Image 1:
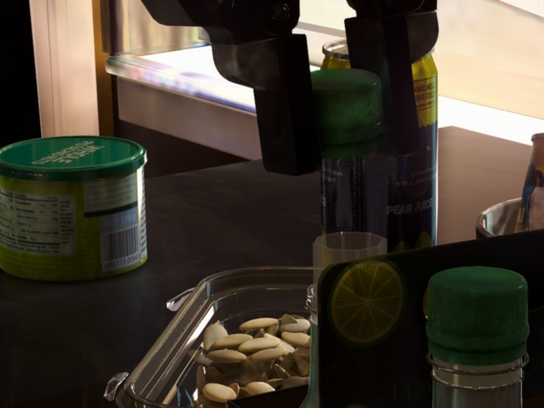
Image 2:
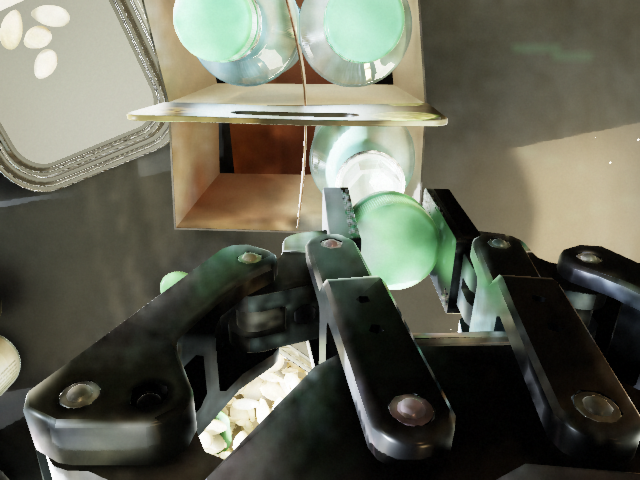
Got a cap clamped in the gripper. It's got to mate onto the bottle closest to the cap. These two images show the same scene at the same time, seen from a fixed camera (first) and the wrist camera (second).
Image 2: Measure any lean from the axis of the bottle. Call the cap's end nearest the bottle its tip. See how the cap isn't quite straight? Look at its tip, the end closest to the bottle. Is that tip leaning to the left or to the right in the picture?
Left
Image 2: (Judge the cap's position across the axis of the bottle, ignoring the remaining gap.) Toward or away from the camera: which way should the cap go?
Toward the camera
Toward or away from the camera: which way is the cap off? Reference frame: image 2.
Away from the camera
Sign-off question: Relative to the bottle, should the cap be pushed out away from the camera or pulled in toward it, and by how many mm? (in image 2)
In toward the camera, 3.9 mm
